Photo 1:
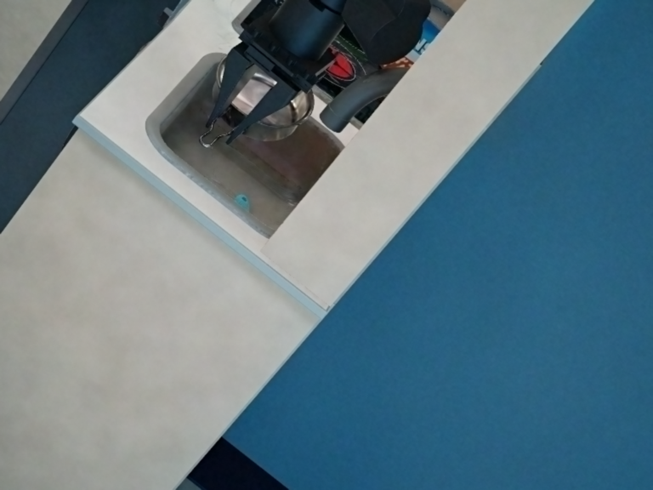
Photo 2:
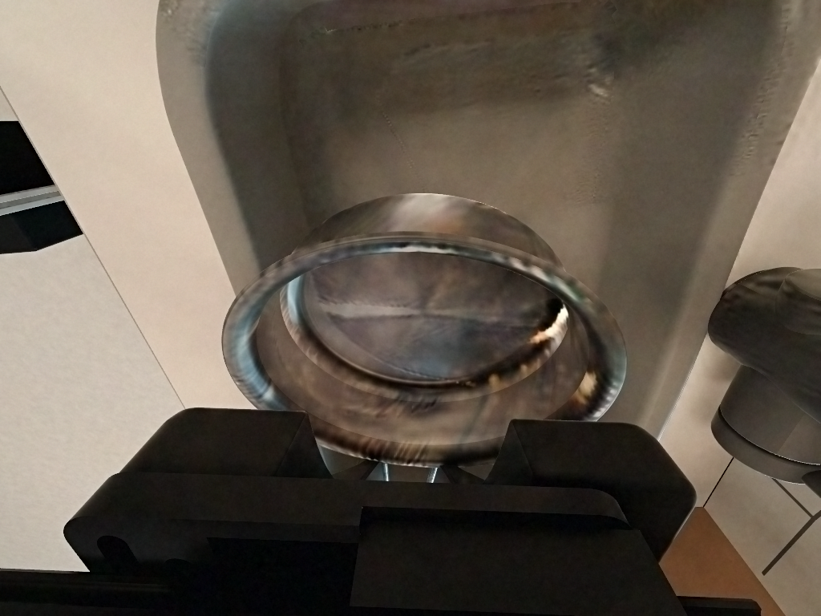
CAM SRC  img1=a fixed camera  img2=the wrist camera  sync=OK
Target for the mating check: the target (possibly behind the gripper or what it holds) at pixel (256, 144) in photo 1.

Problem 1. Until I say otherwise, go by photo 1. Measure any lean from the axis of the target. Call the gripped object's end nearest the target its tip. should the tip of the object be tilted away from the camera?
no
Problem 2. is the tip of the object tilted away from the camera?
yes
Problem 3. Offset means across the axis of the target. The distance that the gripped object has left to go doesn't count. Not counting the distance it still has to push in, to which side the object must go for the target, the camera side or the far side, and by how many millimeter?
To the camera side, 21 mm.
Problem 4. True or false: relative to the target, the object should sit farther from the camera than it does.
False
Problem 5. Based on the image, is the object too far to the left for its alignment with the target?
Yes
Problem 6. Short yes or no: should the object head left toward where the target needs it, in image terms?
No
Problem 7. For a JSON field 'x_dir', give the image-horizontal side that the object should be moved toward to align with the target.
right
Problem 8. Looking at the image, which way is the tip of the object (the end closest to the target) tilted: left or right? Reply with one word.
right
